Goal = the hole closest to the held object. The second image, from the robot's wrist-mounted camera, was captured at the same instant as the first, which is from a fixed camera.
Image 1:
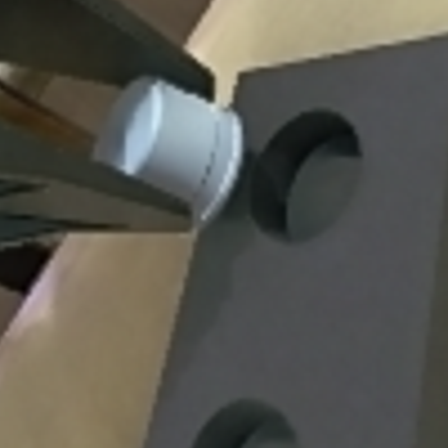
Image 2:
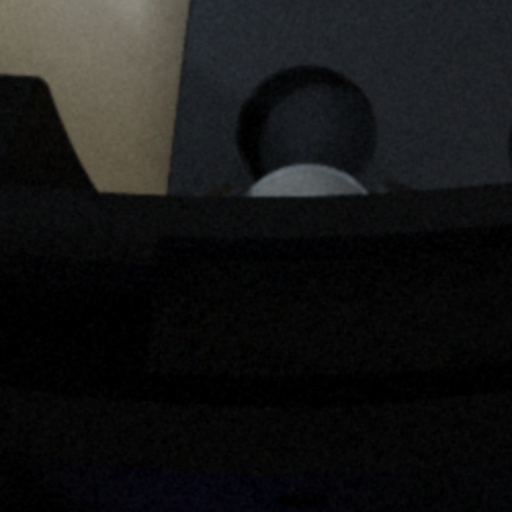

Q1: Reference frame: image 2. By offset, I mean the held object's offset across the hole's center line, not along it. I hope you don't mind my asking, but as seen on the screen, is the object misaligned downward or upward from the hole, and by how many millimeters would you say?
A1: Downward, 22.1 mm
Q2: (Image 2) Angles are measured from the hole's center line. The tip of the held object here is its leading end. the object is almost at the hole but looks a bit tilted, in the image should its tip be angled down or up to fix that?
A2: its tip should be angled down.
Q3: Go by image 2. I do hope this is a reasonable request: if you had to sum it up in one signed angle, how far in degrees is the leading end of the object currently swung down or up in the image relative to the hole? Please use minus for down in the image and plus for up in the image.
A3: +11°
